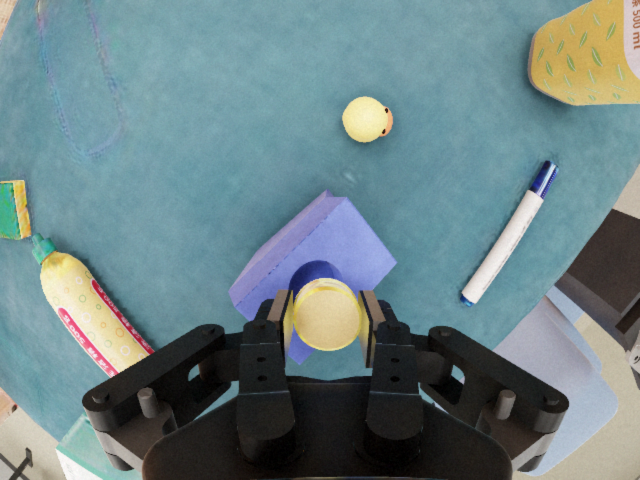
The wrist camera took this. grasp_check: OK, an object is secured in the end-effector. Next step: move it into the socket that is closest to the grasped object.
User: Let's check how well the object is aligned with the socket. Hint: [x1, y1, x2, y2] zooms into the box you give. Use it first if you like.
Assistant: [270, 230, 400, 360]
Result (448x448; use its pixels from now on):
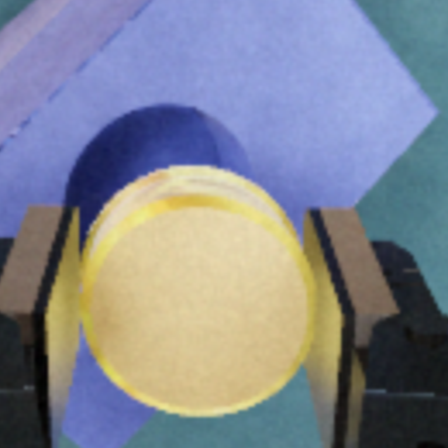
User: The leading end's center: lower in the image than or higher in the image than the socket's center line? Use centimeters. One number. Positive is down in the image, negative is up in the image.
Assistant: 0.41
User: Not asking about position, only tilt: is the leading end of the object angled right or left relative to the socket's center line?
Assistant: right
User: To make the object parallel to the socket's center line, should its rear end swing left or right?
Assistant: right
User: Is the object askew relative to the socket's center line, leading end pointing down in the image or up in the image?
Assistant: down
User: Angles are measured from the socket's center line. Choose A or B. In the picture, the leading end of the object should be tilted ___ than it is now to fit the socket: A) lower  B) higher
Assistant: B
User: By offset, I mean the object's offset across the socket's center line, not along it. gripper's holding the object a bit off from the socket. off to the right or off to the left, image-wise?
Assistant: to the left
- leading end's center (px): [192, 272]
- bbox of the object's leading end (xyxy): [82, 165, 302, 375]
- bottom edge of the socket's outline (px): [162, 299]
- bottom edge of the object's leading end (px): [192, 377]
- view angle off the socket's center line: 25.6°
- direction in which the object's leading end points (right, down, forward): [0.00, -0.01, 1.00]
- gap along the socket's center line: 2.47 cm
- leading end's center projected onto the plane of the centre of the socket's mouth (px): [136, 229]
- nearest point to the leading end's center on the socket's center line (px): [220, 243]
